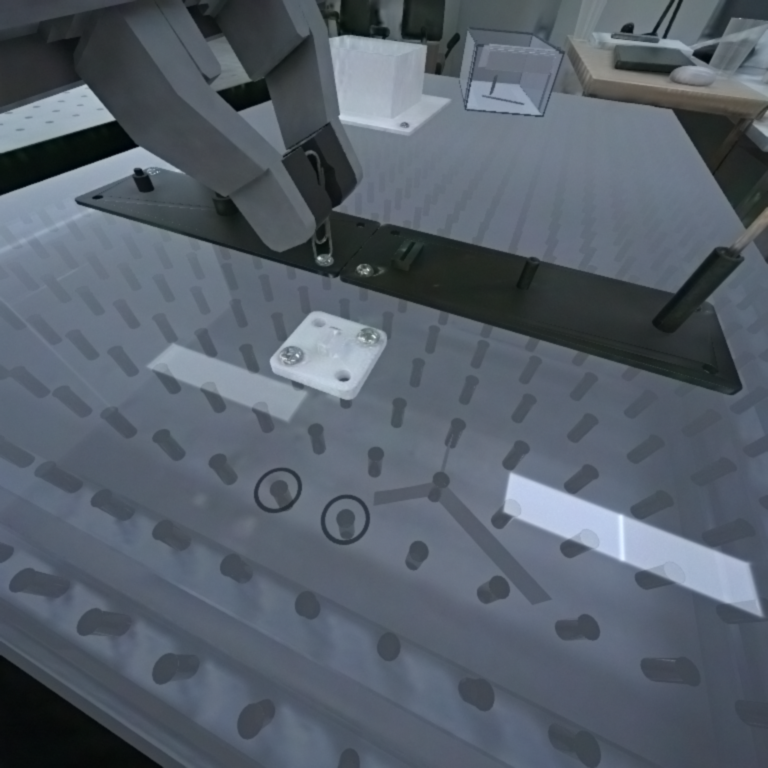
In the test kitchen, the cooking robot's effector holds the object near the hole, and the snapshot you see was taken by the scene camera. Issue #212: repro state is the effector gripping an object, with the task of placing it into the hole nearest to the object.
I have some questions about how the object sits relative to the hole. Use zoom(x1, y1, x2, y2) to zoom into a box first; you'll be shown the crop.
zoom(230, 170, 410, 350)
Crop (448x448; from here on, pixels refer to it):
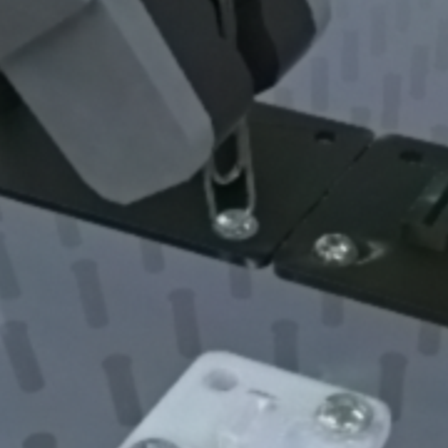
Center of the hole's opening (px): (249, 414)
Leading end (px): (236, 230)
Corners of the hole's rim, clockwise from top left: (257, 395), (268, 399), (242, 434), (230, 430)
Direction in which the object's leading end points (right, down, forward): [-0.03, 0.56, 0.83]
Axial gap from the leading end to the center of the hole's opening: 35 mm
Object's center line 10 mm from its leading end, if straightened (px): (230, 161)
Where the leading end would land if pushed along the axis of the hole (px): (253, 413)
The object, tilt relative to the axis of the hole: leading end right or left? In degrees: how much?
Right, 2°
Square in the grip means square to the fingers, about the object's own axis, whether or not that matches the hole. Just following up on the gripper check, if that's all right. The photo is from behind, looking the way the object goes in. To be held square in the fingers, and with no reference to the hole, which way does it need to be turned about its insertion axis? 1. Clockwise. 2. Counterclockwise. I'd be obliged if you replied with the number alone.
2
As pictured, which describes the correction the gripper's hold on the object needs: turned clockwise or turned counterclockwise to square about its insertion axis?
It needs to be turned counterclockwise.
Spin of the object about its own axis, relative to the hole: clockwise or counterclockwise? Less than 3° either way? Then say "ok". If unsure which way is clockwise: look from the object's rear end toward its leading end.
Clockwise
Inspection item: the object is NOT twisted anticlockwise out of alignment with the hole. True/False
True
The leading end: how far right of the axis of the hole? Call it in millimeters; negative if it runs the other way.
1
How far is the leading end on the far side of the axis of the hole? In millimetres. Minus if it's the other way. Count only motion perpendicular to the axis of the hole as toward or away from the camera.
0
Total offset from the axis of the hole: 1 mm
